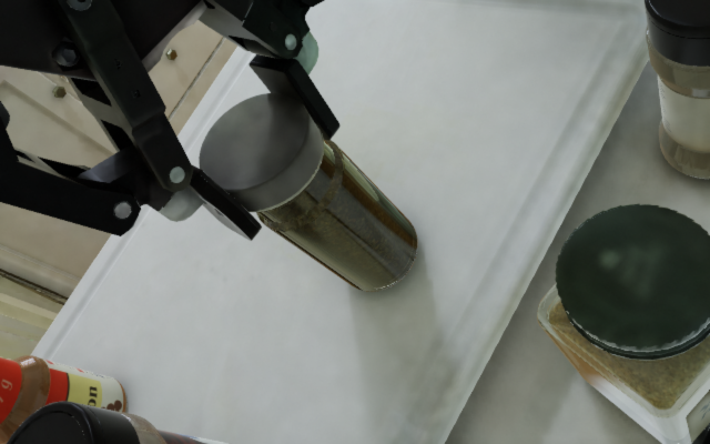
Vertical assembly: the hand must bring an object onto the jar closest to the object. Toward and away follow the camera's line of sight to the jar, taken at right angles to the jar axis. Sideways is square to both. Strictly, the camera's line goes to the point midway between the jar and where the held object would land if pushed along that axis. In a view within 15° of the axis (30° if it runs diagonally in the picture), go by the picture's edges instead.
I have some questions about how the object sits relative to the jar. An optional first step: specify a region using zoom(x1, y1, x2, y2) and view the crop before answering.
zoom(150, 60, 360, 270)
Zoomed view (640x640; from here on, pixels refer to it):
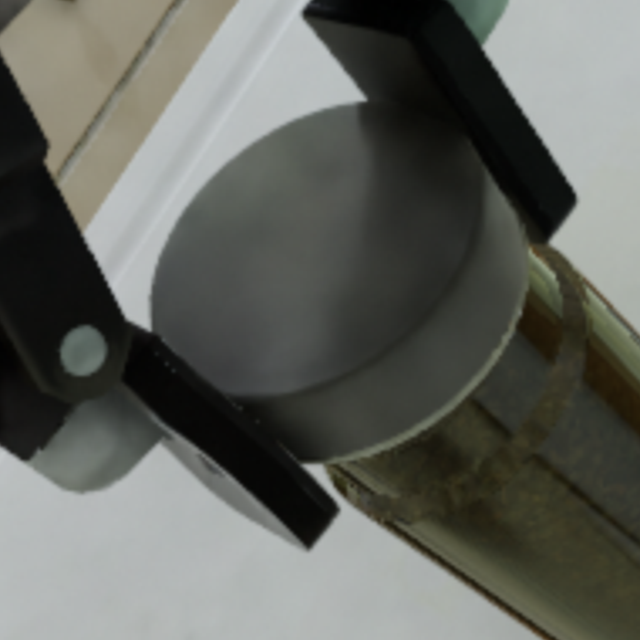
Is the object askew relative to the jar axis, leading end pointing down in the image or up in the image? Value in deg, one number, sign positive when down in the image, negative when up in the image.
8
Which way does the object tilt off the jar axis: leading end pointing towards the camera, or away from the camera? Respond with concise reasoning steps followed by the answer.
If it were straight, the object would be seen about 51° from end-on
It's seen about 46° from end-on
Its back end leans 51 - 46 = 5° towards the camera, so its leading end points away from the camera
Final answer: Away
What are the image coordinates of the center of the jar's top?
(392,324)
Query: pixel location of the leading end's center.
(362,309)
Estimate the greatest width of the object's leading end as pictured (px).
365
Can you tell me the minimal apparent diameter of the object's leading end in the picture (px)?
256
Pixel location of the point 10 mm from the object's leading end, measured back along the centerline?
(324,260)
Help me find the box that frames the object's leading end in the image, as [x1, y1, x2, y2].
[202, 166, 531, 467]
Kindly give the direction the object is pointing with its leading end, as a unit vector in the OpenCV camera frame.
[0.33, 0.49, 0.81]
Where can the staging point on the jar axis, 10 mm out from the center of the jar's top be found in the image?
(344,283)
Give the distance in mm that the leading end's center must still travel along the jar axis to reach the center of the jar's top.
5.6 mm
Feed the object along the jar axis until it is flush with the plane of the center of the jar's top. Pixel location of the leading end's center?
(389,331)
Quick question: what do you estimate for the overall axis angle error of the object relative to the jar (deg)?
10
